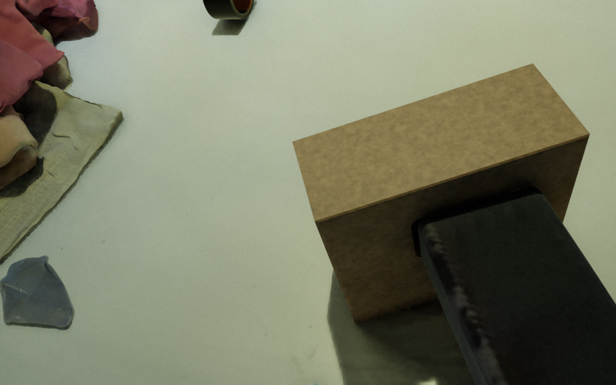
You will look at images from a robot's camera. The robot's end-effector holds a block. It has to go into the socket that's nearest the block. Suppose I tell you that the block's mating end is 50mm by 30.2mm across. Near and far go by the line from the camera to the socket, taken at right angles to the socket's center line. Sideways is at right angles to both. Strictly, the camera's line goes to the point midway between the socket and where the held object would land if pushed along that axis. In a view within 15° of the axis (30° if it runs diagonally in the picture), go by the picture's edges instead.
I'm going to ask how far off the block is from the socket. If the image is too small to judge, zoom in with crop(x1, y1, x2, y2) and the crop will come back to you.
crop(280, 85, 580, 385)
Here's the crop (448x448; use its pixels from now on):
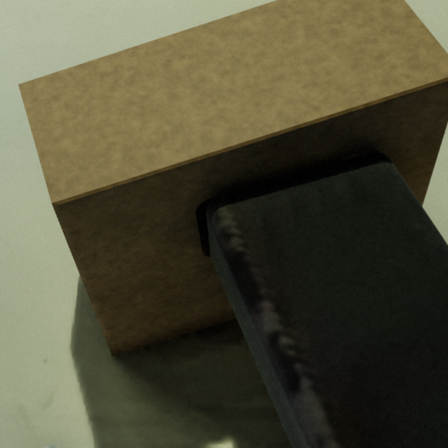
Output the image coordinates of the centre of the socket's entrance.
(287, 205)
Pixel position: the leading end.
(289, 198)
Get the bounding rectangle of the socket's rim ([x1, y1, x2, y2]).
[194, 143, 385, 261]
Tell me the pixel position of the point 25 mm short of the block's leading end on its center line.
(331, 276)
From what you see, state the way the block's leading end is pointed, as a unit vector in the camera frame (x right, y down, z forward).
[-0.22, -0.76, 0.62]
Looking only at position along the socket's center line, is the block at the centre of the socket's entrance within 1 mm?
Yes
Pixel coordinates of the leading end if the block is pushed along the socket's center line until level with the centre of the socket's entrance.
(289, 198)
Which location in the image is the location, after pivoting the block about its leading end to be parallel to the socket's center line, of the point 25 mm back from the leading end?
(330, 276)
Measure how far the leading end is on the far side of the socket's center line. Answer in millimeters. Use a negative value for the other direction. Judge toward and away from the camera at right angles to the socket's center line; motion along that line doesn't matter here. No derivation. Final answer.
-3.5
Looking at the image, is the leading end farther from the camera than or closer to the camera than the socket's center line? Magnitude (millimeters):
3.5 mm closer
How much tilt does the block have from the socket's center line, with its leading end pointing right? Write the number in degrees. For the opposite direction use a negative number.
0
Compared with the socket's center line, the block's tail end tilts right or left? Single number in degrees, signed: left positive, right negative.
0
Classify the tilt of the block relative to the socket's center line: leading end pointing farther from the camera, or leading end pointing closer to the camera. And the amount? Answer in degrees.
1 degree closer
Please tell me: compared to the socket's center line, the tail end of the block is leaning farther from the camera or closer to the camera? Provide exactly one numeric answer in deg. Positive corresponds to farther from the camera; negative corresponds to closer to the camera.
+1
